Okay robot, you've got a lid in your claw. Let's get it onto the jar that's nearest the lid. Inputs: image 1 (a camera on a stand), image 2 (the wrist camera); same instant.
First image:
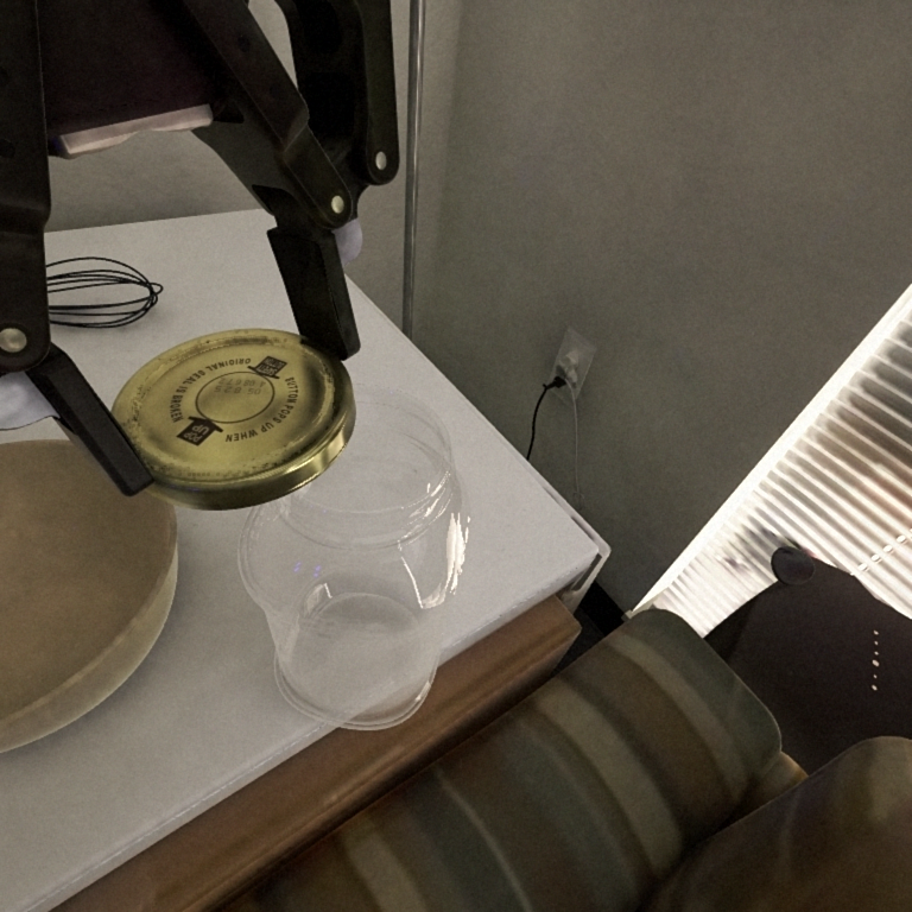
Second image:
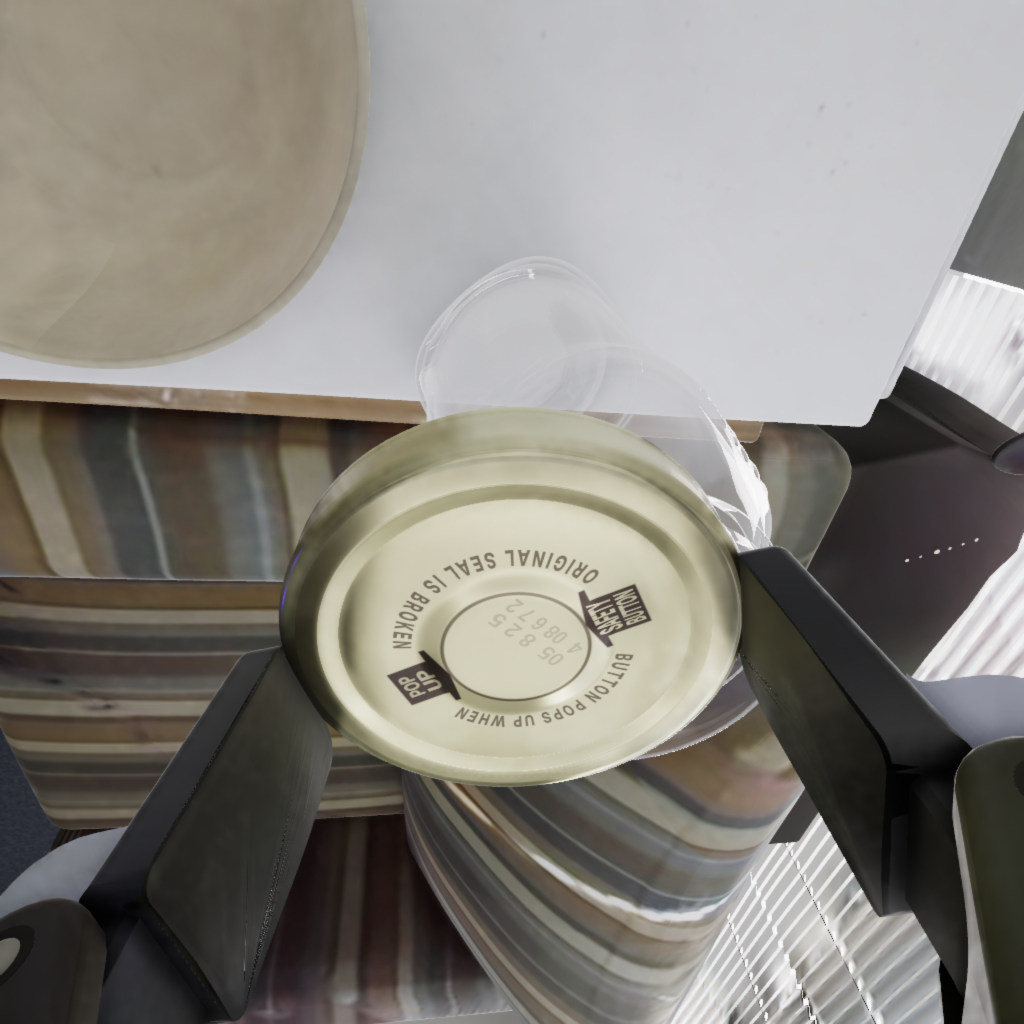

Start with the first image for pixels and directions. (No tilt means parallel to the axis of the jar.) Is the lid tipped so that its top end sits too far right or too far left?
left
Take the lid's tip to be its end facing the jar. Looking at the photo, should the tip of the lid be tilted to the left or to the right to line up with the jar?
To the left.
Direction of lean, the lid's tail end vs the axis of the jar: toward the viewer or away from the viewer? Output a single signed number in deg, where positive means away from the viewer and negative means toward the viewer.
-1.7
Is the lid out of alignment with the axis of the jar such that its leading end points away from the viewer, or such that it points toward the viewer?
Away
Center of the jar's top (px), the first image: (362, 440)
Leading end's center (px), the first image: (244, 419)
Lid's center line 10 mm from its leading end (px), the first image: (235, 395)
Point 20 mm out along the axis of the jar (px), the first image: (362, 391)
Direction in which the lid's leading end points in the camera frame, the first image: [-0.06, 0.65, 0.76]
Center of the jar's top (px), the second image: (651, 670)
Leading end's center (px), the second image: (513, 605)
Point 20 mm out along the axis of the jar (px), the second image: (691, 765)
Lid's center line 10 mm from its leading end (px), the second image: (516, 652)
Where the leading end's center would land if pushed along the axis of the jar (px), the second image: (510, 587)
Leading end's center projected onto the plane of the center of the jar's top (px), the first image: (246, 430)
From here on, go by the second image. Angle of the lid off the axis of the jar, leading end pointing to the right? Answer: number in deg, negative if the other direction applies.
4.7
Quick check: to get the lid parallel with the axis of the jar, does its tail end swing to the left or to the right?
Right
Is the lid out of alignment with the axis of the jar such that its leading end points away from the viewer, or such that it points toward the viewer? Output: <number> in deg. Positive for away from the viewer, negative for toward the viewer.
1.9
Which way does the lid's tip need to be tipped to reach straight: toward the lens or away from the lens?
Toward the lens, by 1.9°.
